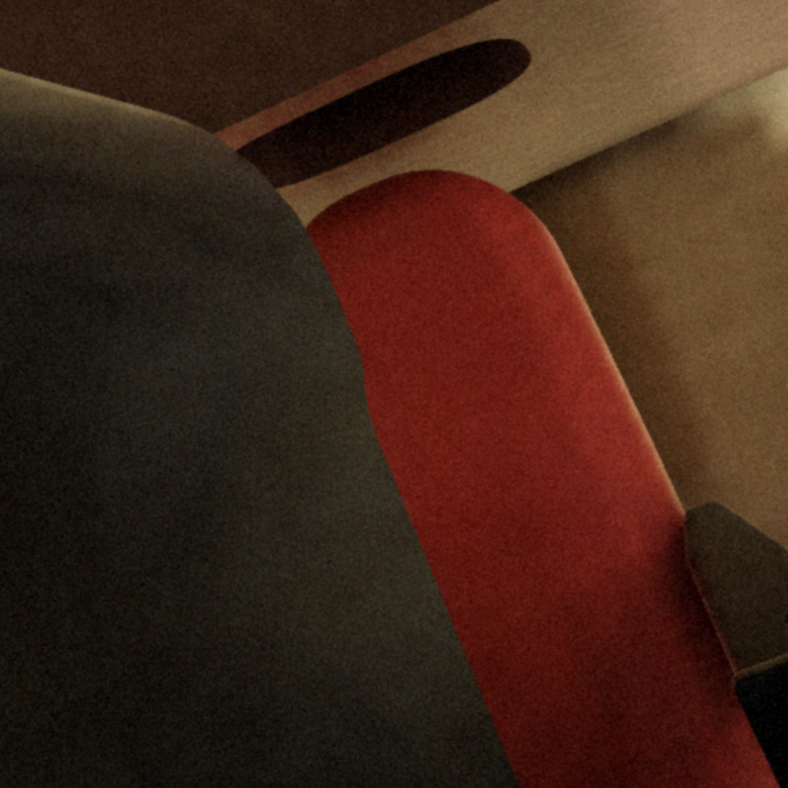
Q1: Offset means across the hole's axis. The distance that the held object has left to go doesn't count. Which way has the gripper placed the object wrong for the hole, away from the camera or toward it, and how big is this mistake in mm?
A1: Away from the camera, 15.9 mm.
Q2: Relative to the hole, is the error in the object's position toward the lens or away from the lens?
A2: Away from the lens
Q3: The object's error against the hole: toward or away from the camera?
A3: Away
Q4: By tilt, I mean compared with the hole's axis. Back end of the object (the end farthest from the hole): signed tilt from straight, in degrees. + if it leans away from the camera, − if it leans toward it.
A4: -3°
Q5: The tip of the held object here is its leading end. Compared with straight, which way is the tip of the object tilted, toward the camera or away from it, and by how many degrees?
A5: Away from the camera, 3°
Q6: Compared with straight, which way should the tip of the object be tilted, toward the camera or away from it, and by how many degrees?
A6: Toward the camera, 3°
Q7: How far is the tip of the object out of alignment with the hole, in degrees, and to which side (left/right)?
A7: 2 degrees, right
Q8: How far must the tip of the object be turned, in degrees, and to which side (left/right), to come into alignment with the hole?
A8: 2 degrees, left
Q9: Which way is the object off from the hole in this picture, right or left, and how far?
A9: Left, 2.1 mm
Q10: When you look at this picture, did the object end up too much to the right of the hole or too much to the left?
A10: left
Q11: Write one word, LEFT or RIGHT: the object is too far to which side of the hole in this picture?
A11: LEFT
